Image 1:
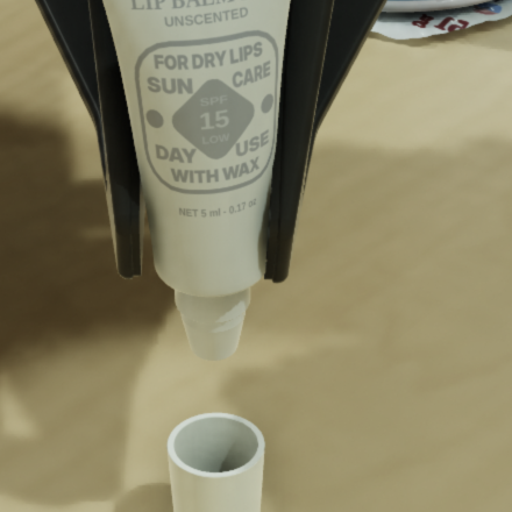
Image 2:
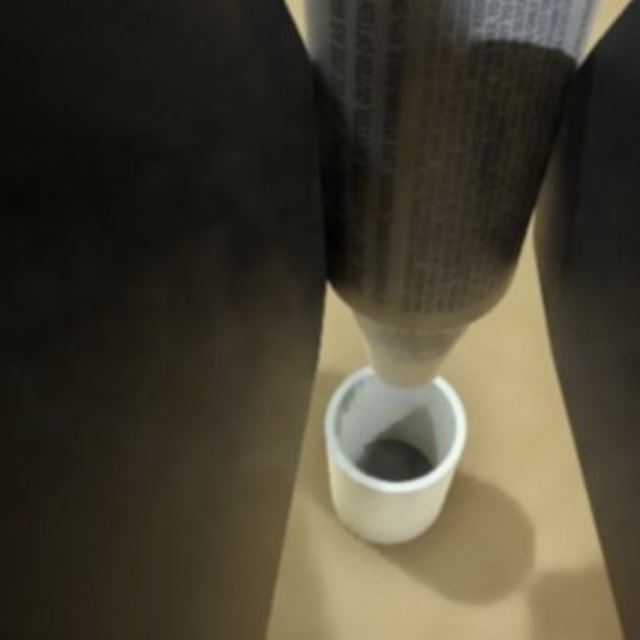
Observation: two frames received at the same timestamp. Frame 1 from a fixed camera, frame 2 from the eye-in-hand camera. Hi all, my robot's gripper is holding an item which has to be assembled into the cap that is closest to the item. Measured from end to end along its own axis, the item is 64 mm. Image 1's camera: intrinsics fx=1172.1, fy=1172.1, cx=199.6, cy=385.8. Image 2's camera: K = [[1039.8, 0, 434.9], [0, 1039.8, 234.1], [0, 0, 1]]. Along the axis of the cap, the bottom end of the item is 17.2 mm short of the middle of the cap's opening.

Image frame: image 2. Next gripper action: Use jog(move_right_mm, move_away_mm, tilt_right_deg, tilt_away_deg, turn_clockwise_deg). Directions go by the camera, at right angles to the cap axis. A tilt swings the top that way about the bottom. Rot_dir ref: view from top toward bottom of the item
jog(0.0, 1.6, 0, -5, 0)
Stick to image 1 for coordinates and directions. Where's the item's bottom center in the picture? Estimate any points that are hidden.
(214, 347)
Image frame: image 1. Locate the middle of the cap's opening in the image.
(215, 444)
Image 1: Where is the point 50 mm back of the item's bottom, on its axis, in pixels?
(202, 25)
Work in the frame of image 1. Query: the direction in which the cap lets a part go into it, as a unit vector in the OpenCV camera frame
[0.03, 0.78, 0.62]
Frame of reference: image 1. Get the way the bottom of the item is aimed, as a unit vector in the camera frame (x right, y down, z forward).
[0.04, 0.73, 0.69]
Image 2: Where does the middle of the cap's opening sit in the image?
(396, 424)
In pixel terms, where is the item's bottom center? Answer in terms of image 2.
(405, 360)
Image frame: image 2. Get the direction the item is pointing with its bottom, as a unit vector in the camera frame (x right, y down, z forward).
[-0.09, 0.64, 0.77]
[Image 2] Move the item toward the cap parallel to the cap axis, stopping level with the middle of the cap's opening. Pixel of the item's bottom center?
(394, 437)
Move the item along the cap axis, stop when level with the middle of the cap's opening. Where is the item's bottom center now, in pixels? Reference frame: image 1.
(216, 437)
